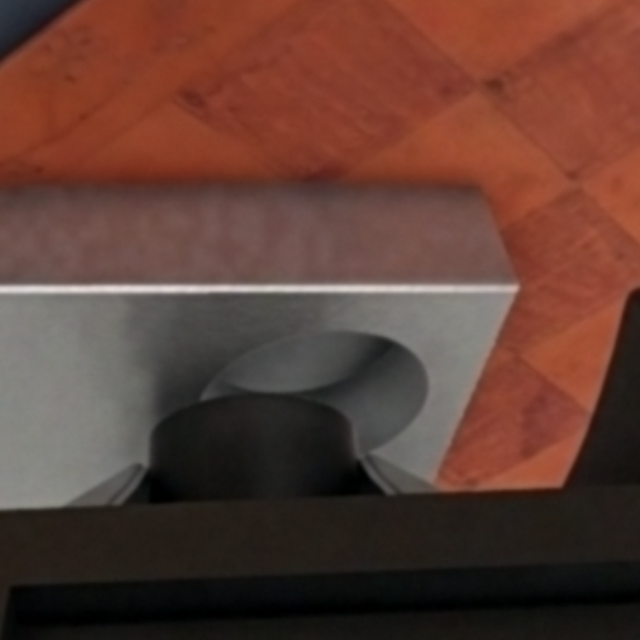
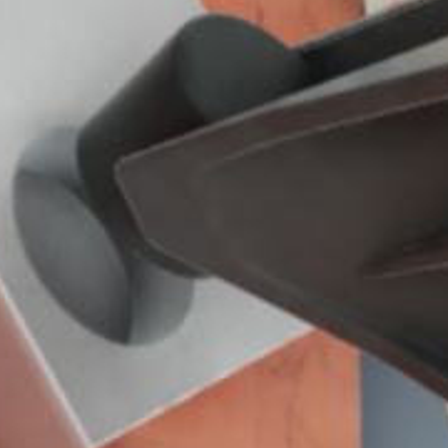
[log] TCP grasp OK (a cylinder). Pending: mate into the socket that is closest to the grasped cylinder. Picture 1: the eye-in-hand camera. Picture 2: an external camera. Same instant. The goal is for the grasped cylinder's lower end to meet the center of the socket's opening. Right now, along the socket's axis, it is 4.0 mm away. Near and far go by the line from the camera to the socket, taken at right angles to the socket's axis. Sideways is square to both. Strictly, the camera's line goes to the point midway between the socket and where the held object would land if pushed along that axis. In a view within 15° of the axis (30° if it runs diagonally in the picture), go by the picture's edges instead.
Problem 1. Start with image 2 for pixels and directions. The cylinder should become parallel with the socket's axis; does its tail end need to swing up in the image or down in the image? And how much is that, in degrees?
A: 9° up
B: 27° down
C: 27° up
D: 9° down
D
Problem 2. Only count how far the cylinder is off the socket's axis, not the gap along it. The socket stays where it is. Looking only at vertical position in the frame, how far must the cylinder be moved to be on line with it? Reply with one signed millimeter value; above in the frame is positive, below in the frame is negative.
-0.8 mm
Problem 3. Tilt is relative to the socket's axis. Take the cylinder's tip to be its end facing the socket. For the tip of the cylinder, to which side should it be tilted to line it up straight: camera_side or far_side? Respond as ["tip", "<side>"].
["tip", "far_side"]
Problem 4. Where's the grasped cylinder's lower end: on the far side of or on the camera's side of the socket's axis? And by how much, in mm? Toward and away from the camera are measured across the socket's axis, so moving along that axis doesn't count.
9.3 mm to the far side
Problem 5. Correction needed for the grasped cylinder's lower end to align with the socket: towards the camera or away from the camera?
towards
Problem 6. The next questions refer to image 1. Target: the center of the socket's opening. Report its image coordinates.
(313, 404)
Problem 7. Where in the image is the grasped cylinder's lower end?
(252, 437)
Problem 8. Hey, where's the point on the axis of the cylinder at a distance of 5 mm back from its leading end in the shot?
(253, 474)
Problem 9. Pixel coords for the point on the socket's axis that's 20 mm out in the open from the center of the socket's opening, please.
(340, 543)
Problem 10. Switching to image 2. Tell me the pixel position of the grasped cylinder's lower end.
(156, 195)
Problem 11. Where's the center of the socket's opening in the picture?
(105, 234)
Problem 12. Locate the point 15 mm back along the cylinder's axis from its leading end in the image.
(224, 132)
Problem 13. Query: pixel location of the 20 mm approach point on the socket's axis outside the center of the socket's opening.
(203, 173)
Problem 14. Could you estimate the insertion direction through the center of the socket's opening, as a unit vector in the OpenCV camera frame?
[-0.62, 0.40, 0.67]
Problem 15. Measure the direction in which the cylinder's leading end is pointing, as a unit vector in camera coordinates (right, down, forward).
[-0.57, 0.56, 0.60]
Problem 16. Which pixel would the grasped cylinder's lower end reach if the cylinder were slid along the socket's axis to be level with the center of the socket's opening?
(138, 207)
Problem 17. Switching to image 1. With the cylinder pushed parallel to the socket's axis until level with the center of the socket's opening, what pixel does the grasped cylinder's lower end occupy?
(248, 412)
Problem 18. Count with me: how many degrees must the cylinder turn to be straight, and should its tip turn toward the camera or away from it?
8 degrees, away from the camera.
